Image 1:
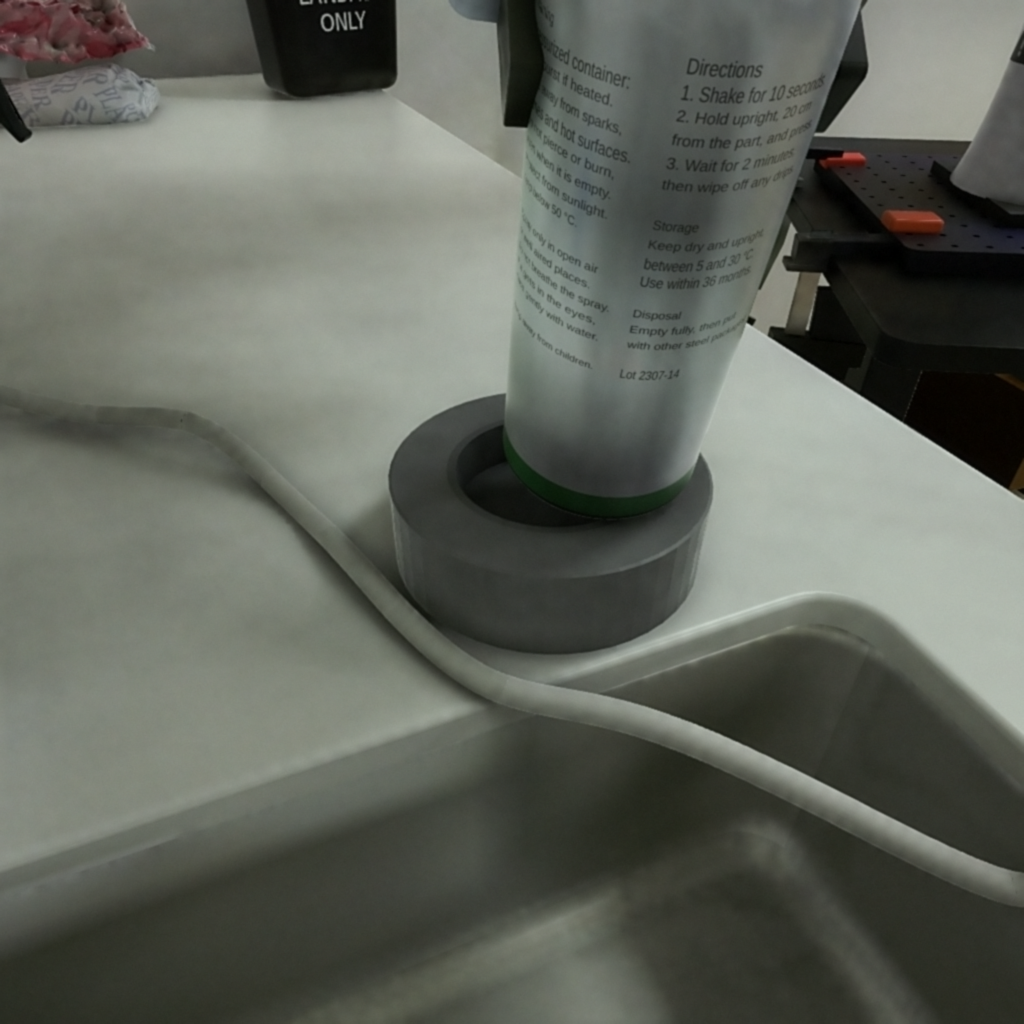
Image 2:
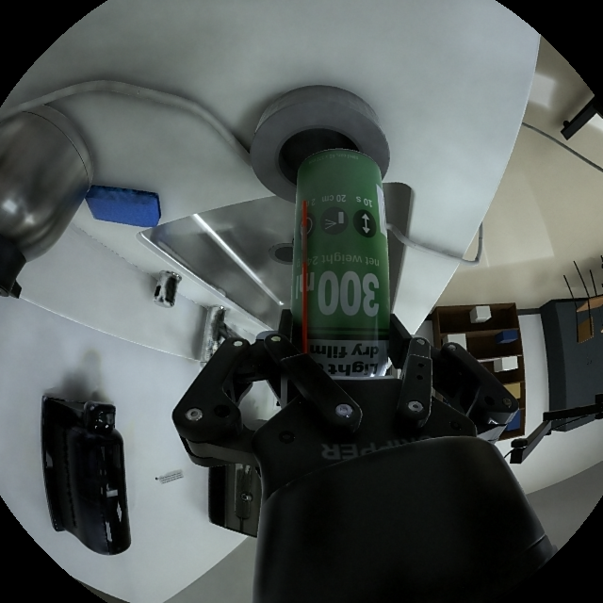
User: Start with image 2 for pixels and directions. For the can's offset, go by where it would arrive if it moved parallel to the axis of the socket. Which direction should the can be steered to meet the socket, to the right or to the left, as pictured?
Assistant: It should be steered to the left.

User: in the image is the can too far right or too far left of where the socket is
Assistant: too far right

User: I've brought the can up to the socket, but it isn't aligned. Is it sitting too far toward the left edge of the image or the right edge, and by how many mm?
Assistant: The right edge, 15 mm

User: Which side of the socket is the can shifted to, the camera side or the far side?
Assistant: The far side, 5 mm.

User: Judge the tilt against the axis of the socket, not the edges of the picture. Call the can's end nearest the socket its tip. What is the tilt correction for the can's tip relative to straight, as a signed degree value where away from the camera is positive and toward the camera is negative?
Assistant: +13°
